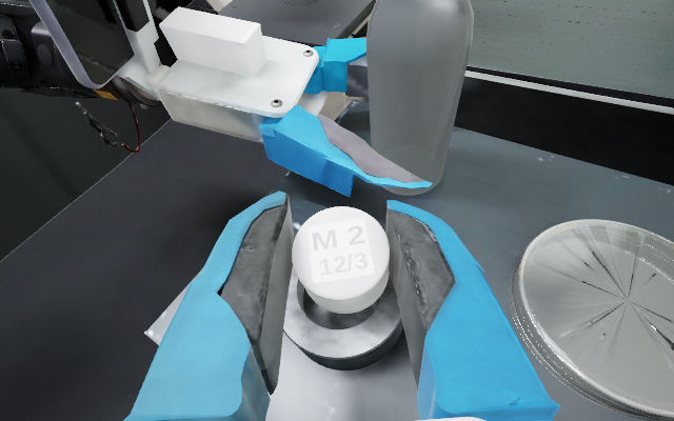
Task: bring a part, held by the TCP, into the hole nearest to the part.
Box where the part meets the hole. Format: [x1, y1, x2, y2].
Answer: [260, 200, 430, 370]
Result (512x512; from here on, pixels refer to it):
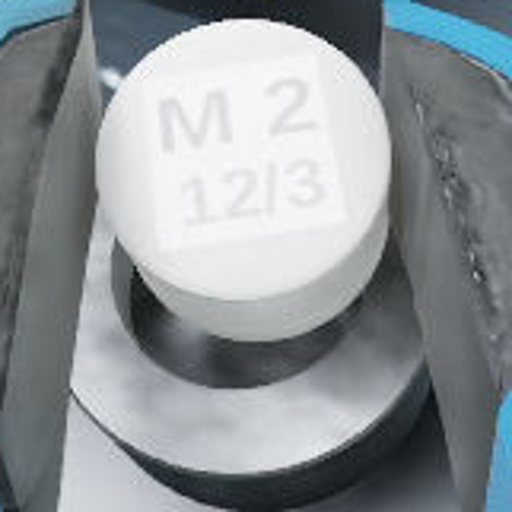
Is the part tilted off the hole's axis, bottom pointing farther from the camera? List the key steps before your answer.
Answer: Bottom at [256, 205]
20 mm back along its center line: [245, 165]
If it were straight, that would be at [241, 145]
The difference has a component of 19.5 px closer to the camera
At about 6.3 px/mm, that's 19.5 / 6.3 = 3.1 mm
Its top leans asin(3.1 / 20) = 9° that way, so its bottom points farther from the camera
Final answer: Yes
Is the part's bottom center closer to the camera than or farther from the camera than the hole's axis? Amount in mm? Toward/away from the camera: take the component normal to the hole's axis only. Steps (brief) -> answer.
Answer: Bottom at [256, 205], hole at [238, 255]
Gap along the axis ≈ 13.1 mm
Pushed straight in, it lands at [264, 238]
Its miss has a component of 9.1 px farther from the camera
Scale that way ≈ 5.57 px/mm
Offset = 9.1 / 5.57 = 1.6 mm
Final answer: Farther, 1.6 mm
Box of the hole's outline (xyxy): [110, 141, 369, 389]
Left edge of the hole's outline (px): [111, 292]
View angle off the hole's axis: 23°
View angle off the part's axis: 17°
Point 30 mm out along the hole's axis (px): [212, 175]
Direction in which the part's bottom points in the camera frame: [0.10, 0.45, 0.89]
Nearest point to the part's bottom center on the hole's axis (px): [227, 223]
